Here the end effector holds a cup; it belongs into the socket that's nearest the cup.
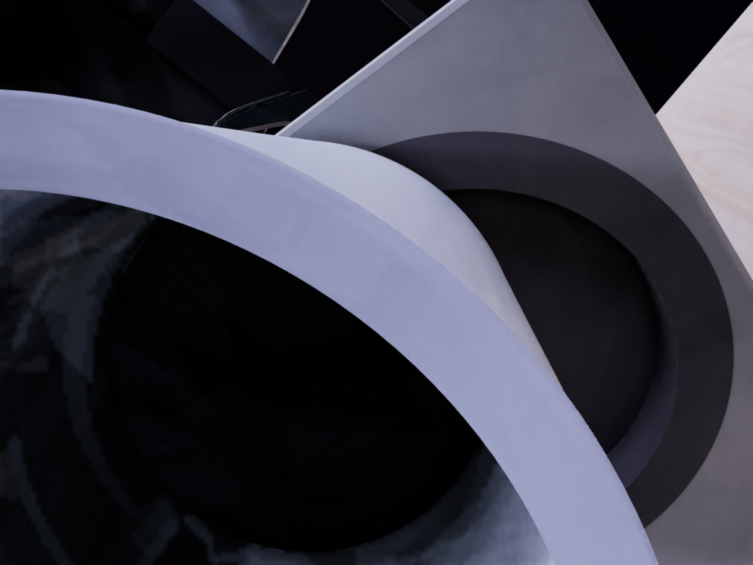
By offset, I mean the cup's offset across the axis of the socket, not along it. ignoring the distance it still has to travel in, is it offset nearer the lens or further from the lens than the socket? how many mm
nearer the lens, 9.5 mm
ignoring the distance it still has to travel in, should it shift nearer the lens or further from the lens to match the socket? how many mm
further from the lens, 9.5 mm
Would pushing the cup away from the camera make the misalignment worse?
No
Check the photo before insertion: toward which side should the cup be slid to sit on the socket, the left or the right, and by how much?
The right, 33.5 mm
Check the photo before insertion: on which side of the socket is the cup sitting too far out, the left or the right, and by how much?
The left, 33.5 mm
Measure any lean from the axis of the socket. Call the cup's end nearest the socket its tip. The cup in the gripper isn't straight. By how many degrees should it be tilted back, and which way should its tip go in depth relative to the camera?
12°, tip toward the camera
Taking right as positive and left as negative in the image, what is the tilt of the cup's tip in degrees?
3°
